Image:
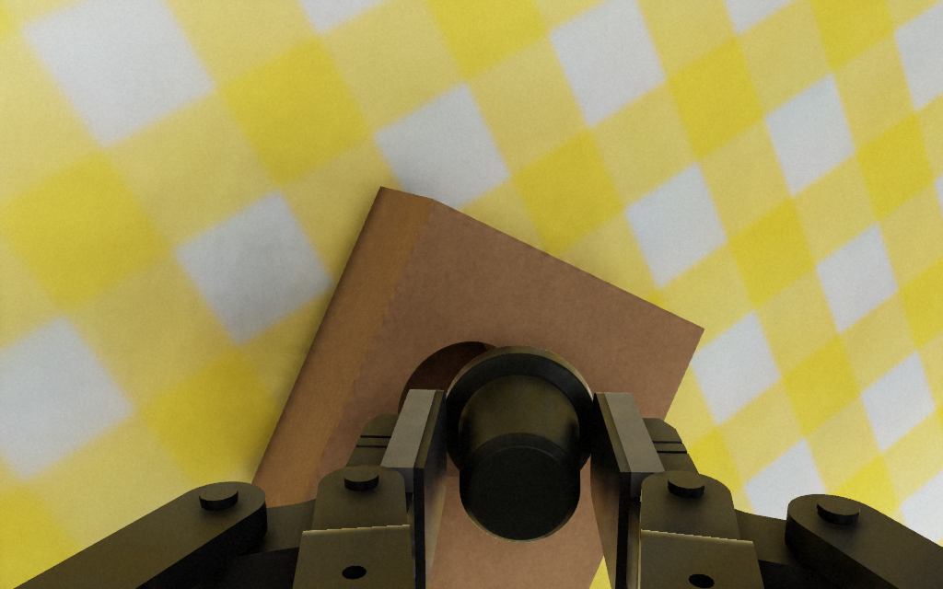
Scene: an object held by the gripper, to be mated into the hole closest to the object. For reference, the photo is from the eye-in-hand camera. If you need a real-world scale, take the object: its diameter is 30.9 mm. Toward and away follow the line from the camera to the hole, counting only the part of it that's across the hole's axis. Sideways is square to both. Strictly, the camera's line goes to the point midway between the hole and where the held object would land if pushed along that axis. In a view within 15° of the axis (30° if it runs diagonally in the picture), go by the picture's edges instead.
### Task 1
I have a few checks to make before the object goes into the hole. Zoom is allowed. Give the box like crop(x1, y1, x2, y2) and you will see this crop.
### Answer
crop(320, 99, 810, 589)
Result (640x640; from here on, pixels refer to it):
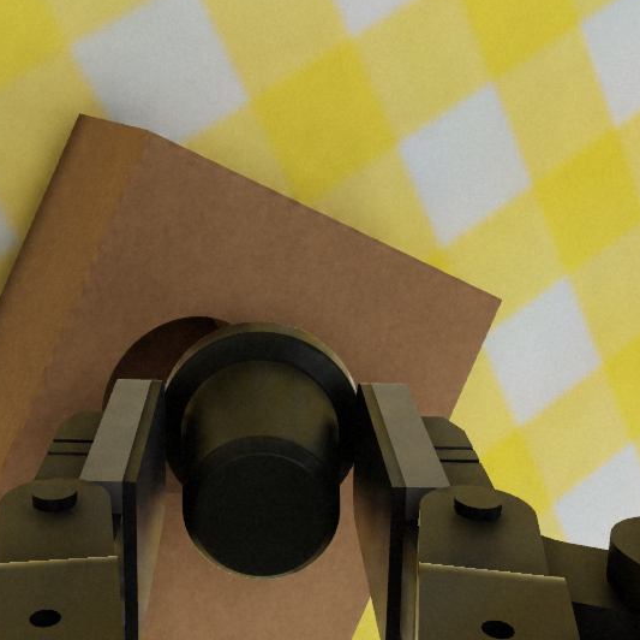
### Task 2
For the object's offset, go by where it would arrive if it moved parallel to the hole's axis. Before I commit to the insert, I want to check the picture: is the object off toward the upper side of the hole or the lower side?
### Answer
It's off toward the upper side in the picture.
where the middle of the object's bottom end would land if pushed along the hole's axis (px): (211, 377)
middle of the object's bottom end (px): (259, 412)
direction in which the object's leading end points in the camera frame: [0.05, -0.25, 0.97]
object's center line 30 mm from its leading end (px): (261, 503)
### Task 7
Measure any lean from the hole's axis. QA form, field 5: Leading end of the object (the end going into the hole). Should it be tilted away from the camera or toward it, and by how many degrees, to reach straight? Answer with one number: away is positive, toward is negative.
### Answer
-19°
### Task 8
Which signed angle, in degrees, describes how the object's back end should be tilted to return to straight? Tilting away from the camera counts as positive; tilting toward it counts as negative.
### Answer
+19°
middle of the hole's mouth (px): (189, 405)
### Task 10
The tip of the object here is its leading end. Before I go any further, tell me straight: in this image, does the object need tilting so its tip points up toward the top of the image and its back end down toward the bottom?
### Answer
No
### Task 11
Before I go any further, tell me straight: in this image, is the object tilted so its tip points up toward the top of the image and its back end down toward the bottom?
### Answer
Yes
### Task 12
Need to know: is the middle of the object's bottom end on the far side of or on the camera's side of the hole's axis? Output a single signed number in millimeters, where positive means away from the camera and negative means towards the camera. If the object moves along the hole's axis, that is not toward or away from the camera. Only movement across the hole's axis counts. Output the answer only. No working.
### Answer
0
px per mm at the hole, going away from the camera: 5.0
